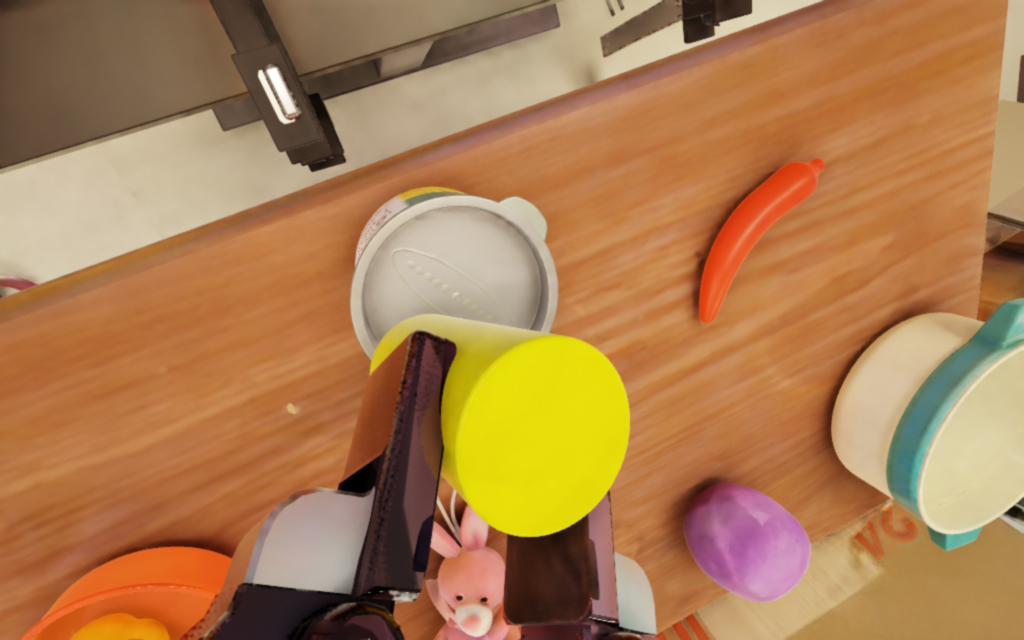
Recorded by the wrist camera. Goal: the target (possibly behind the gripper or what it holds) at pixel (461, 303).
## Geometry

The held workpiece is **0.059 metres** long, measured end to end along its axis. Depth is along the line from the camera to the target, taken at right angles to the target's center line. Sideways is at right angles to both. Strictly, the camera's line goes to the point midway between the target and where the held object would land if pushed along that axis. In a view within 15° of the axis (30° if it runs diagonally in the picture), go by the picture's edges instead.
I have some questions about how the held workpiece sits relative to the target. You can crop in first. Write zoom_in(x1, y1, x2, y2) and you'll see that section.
zoom_in(70, 20, 670, 620)
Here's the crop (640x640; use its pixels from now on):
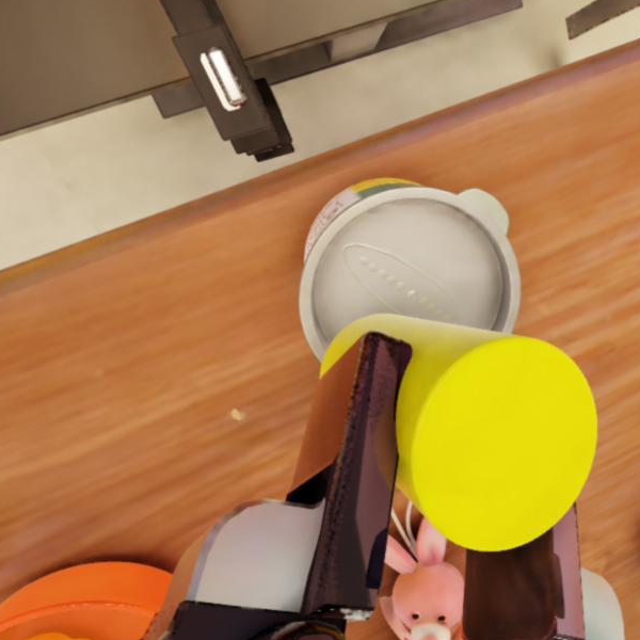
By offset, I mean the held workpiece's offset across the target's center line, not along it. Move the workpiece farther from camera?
No
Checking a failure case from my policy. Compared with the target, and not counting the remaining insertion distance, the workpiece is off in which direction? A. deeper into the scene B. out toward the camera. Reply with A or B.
A
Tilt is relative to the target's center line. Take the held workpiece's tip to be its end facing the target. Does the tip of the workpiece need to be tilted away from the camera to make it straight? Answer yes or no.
no
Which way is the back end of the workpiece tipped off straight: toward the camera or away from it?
The back end is tipped toward the camera.
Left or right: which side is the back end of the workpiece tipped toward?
Right
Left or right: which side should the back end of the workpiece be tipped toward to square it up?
Left
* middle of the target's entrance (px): (417, 301)
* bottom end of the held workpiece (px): (382, 374)
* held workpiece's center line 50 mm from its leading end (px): (480, 429)
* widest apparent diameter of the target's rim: 202 px
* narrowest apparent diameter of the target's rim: 190 px
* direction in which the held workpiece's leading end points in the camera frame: [-0.46, -0.07, 0.89]
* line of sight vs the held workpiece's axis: 20°
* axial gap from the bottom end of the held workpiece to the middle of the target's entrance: 28.1 mm
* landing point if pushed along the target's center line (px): (370, 335)
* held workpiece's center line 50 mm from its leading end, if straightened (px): (425, 511)
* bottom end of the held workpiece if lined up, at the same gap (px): (439, 334)
